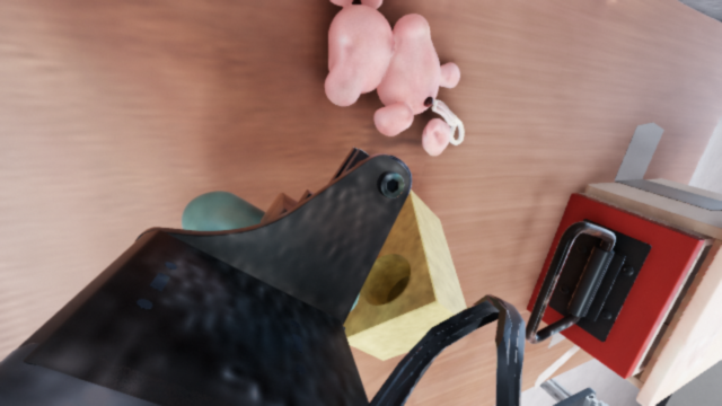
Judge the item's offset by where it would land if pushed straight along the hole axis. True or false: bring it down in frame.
False
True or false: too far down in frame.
True
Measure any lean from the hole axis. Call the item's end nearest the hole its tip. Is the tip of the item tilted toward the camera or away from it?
toward
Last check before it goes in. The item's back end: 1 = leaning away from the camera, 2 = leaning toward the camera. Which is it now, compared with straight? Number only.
1
